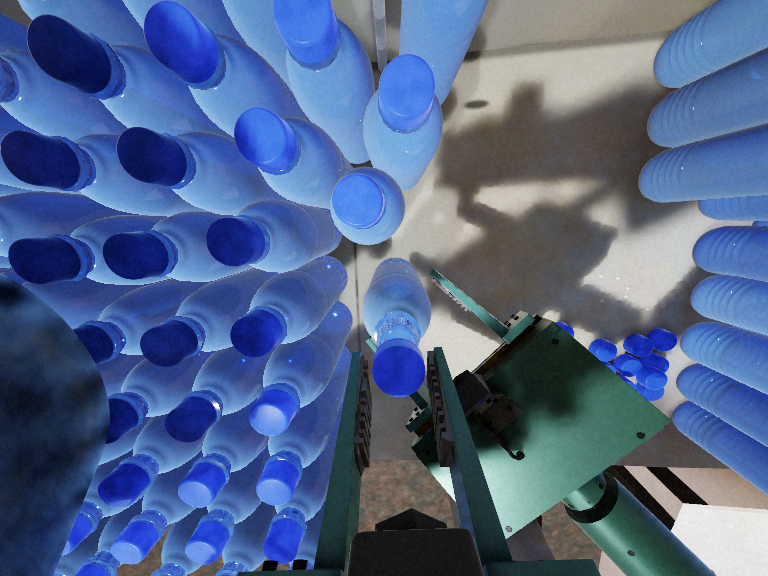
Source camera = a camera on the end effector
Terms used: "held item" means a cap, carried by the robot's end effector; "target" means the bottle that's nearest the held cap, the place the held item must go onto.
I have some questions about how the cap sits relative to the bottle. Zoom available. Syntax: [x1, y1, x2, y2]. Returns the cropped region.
[340, 300, 450, 410]
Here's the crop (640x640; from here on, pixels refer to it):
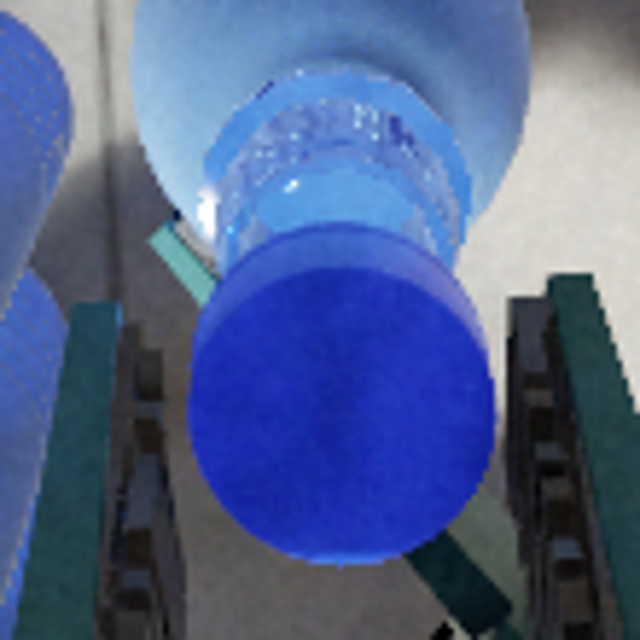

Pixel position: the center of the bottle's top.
(337, 262)

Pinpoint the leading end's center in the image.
(339, 363)

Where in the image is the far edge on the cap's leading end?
(344, 503)

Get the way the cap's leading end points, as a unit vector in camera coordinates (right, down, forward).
[0.03, -0.12, 0.99]

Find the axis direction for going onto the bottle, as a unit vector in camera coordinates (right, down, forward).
[0.03, -0.24, 0.97]

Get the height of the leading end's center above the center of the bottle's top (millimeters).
11.0

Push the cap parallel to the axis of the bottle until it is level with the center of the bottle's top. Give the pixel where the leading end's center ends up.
(337, 309)

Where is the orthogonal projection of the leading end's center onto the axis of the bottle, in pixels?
(339, 314)

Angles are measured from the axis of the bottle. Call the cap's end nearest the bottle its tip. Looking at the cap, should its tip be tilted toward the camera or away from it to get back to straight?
toward

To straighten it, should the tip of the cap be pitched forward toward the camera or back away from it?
The tip should be pitched forward toward the camera.

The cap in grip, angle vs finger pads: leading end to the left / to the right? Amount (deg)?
1° right

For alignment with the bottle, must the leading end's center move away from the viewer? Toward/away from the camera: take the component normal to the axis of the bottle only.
No
